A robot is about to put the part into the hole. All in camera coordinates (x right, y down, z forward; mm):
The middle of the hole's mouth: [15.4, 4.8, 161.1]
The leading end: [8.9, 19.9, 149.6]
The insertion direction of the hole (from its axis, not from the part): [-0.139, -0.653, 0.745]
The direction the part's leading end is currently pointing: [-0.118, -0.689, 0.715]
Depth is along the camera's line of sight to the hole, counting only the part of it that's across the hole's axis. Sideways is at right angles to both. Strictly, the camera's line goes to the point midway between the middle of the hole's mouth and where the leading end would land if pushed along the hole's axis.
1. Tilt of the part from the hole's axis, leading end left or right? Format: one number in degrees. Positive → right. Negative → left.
+1.8
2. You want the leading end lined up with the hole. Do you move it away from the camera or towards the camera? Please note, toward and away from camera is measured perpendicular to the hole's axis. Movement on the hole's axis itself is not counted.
towards
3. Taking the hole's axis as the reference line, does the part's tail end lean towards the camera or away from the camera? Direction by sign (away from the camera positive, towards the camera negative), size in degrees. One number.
+2.4
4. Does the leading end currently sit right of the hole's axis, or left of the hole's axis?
left
